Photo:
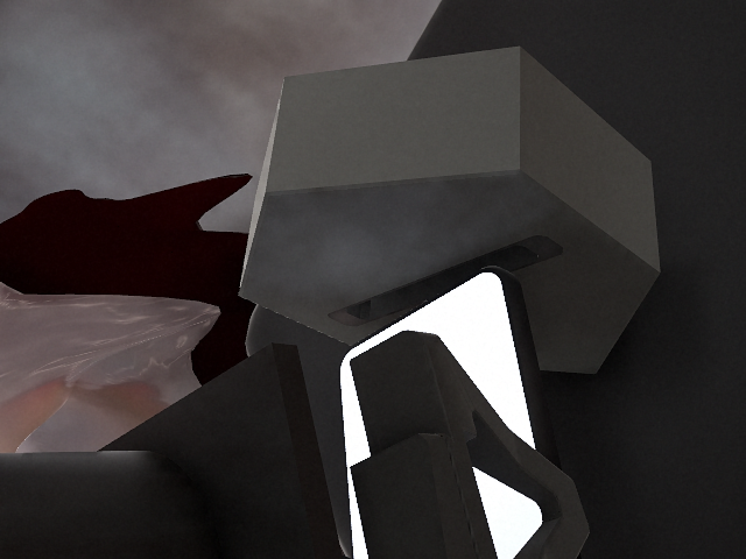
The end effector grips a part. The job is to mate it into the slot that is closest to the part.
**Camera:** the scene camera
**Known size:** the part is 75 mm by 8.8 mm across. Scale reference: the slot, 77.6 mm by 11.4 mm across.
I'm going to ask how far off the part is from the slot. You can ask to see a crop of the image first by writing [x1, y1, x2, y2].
[240, 119, 680, 559]
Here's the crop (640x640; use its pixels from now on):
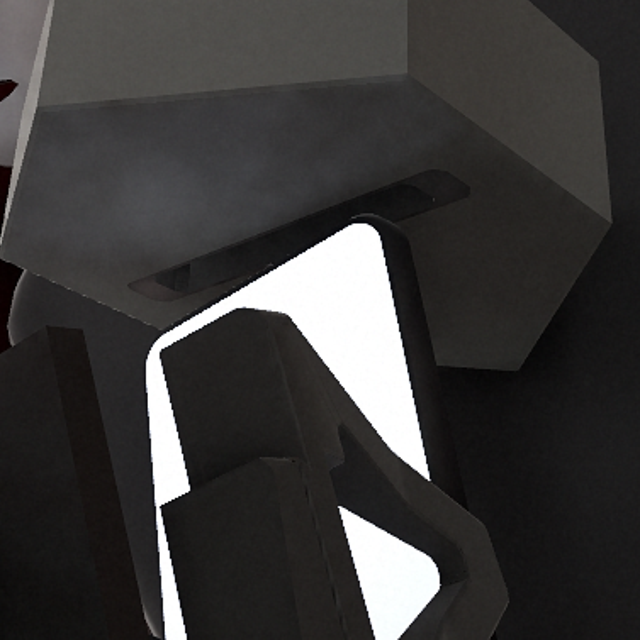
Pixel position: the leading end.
(262, 278)
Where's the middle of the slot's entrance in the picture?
(282, 244)
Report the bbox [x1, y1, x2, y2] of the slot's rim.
[148, 181, 441, 294]
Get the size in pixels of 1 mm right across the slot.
4.5
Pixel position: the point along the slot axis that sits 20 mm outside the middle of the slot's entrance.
(278, 325)
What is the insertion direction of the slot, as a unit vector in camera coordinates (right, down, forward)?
[0.08, -0.89, 0.46]
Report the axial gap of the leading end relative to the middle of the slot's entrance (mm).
8.0 mm
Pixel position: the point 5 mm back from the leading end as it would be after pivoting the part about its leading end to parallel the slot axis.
(260, 298)
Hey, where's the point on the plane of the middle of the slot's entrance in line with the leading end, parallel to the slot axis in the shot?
(264, 246)
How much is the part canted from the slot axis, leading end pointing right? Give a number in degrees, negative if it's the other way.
-10
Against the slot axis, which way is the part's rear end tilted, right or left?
right
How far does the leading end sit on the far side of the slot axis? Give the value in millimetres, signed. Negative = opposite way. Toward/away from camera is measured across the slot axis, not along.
1.9
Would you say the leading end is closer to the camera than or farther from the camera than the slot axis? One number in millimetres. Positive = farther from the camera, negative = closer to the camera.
1.9
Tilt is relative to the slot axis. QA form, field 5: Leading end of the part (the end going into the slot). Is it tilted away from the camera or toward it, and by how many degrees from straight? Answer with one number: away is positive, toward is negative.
6°
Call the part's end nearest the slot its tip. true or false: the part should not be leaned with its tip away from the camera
true
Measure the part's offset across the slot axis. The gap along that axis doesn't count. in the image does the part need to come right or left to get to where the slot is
right
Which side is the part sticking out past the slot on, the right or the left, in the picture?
left
